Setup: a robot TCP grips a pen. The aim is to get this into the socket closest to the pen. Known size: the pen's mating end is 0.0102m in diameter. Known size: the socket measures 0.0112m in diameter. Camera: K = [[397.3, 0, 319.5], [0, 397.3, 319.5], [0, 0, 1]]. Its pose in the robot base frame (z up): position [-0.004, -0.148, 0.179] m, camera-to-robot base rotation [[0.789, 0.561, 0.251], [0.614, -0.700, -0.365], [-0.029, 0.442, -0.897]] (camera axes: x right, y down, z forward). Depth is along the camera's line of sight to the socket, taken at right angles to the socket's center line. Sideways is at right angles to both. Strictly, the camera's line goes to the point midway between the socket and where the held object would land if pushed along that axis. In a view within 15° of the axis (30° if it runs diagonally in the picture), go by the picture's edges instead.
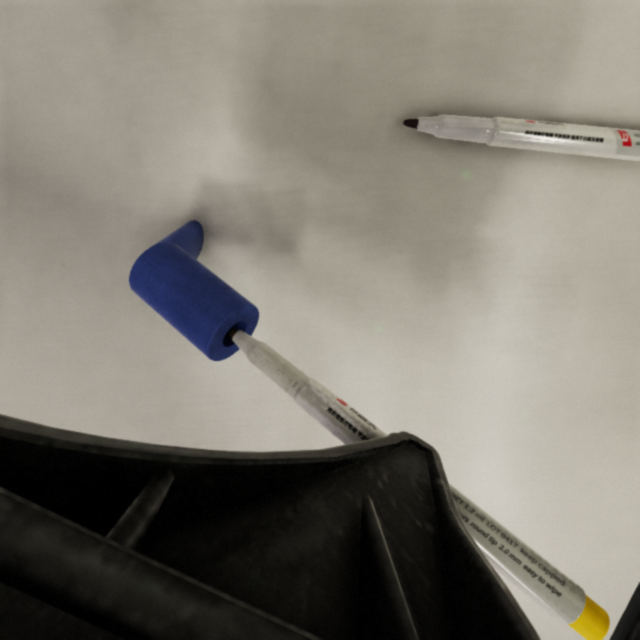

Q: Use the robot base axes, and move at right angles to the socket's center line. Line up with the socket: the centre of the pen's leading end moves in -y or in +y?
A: -y
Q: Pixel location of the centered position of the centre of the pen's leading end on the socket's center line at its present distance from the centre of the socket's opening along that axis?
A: (236, 335)
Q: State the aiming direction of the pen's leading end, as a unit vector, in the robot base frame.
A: [-0.89, -0.15, -0.43]
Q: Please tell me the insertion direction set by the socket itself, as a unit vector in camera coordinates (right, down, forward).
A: [-0.76, -0.57, 0.30]
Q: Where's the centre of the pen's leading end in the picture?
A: (231, 331)
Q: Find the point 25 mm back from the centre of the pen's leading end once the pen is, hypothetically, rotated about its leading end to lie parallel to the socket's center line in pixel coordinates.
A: (286, 376)
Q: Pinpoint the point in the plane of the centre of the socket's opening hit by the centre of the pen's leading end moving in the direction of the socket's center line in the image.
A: (229, 329)
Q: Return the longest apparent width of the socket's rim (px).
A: 33
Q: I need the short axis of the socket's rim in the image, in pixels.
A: 14
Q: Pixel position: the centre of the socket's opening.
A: (235, 333)
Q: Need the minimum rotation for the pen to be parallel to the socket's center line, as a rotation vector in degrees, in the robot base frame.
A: [0, -5, 2]
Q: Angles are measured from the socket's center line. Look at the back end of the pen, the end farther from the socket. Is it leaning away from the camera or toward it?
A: Away
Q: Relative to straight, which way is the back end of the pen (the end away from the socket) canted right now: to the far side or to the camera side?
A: Far side
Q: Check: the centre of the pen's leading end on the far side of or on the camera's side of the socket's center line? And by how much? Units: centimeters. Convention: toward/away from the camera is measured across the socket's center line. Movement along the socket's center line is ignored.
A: 0.6 cm to the camera's side
